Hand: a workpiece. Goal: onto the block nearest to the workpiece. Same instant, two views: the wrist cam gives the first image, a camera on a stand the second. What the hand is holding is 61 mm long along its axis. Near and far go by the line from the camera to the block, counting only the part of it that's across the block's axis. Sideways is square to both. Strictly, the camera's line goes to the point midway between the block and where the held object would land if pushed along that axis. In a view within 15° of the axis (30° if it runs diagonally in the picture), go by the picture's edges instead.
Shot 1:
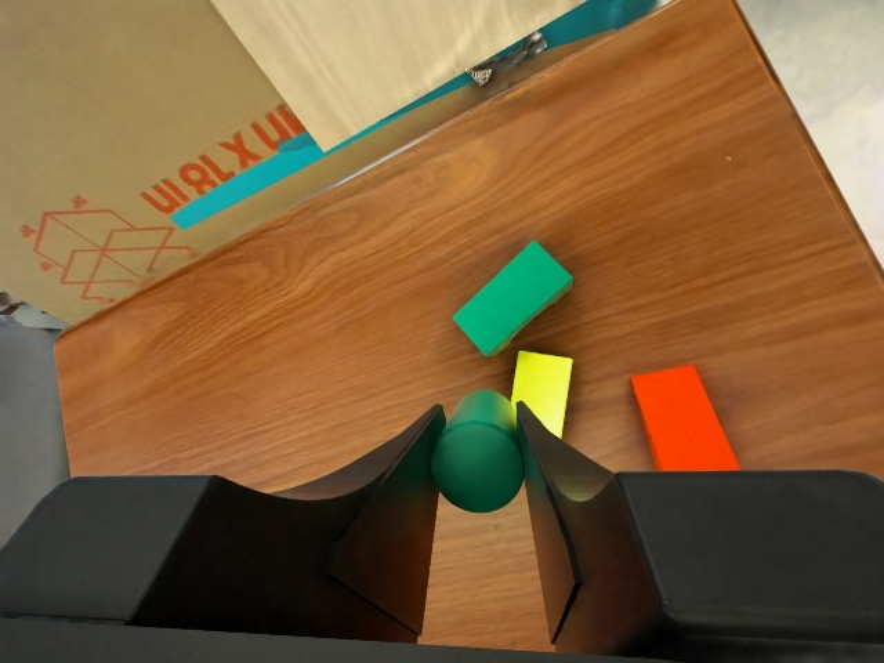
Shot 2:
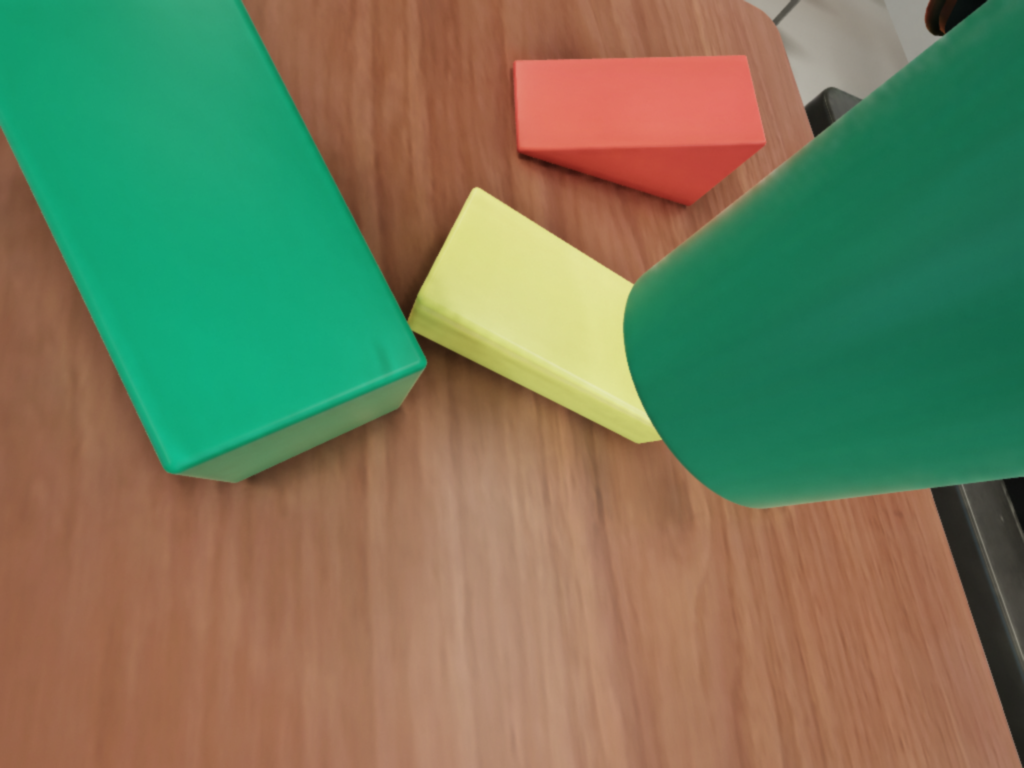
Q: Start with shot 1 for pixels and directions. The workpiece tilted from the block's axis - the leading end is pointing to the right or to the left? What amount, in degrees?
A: Left, 10°

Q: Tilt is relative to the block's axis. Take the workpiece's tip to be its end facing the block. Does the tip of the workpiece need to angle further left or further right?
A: Further right

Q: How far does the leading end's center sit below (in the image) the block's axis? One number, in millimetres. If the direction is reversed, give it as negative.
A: +1.8

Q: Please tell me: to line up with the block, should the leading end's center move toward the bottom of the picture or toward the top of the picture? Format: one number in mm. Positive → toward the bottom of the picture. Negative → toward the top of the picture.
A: -1.8

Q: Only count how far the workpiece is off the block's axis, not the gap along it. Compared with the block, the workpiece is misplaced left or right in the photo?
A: Left

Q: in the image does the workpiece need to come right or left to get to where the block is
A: right

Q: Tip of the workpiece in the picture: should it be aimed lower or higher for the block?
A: lower
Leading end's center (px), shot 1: (484, 420)
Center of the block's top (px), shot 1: (536, 409)
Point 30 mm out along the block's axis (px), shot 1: (532, 418)
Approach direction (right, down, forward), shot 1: [0.32, 0.06, 0.95]
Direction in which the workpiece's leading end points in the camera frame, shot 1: [0.15, -0.03, 0.99]
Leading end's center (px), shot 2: (714, 378)
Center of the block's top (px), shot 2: (583, 313)
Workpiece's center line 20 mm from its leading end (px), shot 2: (940, 281)
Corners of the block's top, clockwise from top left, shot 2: (475, 181), (704, 325), (685, 439), (414, 297)
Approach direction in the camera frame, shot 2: [-0.39, 0.24, 0.89]
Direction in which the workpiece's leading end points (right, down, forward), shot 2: [-0.49, 0.37, 0.79]
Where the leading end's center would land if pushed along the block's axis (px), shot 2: (577, 420)
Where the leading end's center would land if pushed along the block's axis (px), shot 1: (496, 411)
